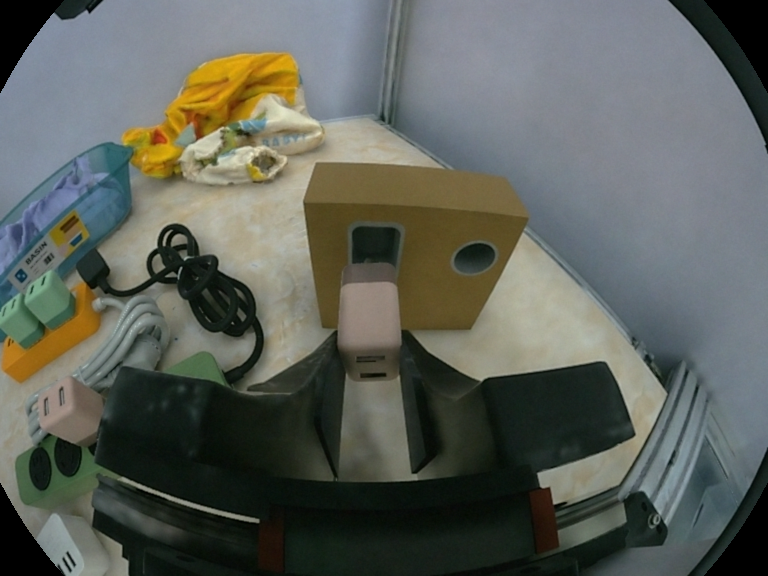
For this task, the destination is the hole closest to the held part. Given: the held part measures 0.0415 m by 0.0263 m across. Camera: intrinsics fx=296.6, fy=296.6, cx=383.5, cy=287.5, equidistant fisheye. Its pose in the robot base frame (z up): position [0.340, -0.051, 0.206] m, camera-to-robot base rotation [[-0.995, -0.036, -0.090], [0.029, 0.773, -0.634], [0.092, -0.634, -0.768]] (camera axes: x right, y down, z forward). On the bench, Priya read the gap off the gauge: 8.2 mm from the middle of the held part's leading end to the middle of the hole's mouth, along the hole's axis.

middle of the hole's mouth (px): [374, 254]
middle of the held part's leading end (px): [370, 266]
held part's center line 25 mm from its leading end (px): [370, 301]
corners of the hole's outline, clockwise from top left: [351, 225], [401, 227], [394, 278], [351, 277]
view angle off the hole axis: 44 deg
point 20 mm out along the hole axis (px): [375, 280]
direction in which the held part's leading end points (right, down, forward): [-0.04, -0.78, 0.63]
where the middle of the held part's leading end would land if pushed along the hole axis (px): [370, 256]
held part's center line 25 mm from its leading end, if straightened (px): [370, 301]

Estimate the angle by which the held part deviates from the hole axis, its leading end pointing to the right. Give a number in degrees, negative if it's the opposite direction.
0

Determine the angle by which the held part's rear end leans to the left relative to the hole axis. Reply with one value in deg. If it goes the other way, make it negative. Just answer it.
0

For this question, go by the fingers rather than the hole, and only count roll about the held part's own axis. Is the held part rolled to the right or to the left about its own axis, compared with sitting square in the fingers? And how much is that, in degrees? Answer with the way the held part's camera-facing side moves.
1 deg left

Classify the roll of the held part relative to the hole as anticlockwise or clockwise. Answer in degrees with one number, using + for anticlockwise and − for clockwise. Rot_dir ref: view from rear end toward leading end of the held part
6

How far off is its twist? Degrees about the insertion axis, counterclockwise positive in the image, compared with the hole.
+6

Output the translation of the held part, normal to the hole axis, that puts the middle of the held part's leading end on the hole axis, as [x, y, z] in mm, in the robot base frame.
[-2.5, 0.0, 1.2]

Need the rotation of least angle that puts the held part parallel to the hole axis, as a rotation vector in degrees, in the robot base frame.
[0, 0, 0]

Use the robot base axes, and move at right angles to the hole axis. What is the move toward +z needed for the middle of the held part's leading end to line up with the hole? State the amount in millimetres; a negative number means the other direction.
1.2

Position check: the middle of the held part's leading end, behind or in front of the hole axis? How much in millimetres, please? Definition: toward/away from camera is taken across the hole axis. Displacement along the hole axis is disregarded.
1.1 mm behind

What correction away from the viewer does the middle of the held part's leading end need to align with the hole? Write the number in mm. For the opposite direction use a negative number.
-1.1
